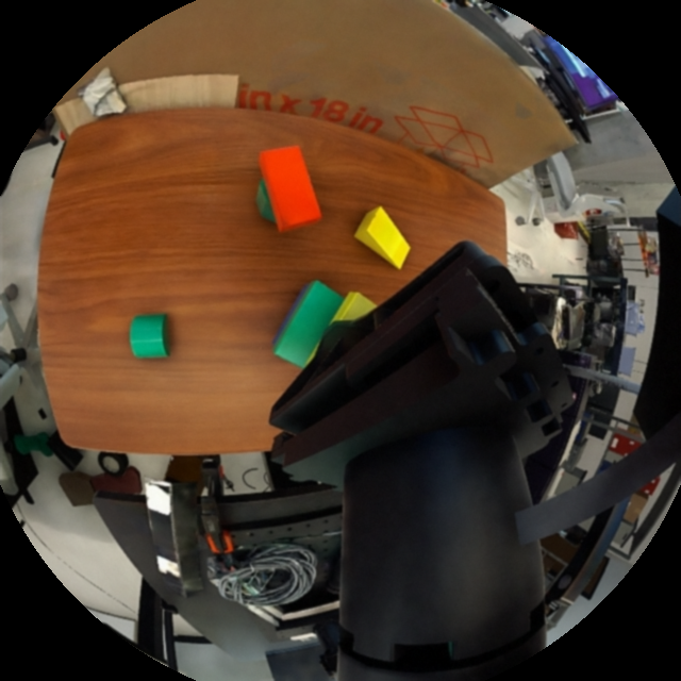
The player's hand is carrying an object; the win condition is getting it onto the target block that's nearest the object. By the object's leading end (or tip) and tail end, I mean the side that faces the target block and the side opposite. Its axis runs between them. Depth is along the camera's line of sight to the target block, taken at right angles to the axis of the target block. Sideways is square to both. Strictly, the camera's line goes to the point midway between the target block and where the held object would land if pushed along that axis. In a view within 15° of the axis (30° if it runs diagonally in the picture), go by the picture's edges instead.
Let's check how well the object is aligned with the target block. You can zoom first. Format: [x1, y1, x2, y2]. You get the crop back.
[230, 210, 420, 400]
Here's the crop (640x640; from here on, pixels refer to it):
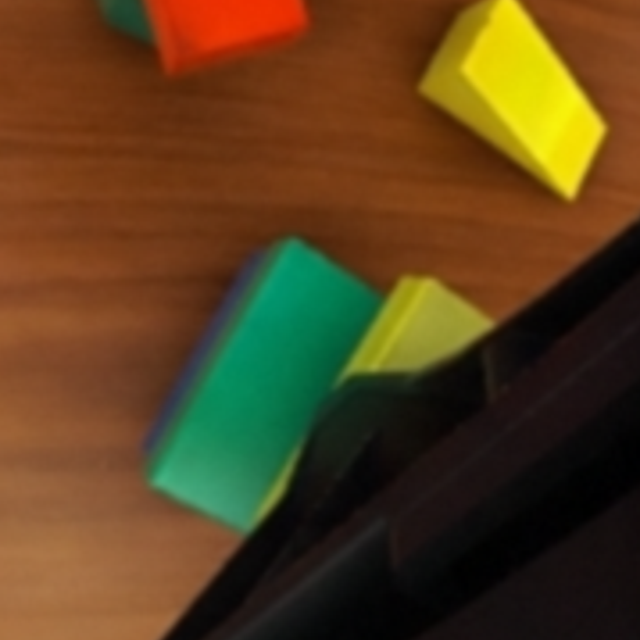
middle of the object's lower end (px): (380, 434)
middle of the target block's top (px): (275, 391)
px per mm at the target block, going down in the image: 4.7
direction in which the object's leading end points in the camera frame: [-0.35, -0.21, 0.91]
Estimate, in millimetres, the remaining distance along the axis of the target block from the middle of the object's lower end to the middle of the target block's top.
Hard to tell at this size: roughly 0 to 18 mm. A closer look would settle it.
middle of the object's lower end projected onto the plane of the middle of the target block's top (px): (359, 425)
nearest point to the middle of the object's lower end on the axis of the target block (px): (291, 397)
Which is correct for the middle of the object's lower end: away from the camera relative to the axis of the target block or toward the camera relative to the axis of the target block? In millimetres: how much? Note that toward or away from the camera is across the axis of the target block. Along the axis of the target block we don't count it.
away, 21 mm
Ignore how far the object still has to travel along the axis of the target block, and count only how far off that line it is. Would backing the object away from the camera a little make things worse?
Yes
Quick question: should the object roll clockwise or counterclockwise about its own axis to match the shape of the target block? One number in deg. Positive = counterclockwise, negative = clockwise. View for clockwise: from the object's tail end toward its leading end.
0.9
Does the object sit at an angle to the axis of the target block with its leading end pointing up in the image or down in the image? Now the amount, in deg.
up, 3.0 degrees
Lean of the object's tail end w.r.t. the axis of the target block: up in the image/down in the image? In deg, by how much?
down, 3.0 degrees
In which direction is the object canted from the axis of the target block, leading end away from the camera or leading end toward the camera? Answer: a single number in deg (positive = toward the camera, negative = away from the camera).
-0.9
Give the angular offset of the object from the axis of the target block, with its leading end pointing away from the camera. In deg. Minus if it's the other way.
0.9
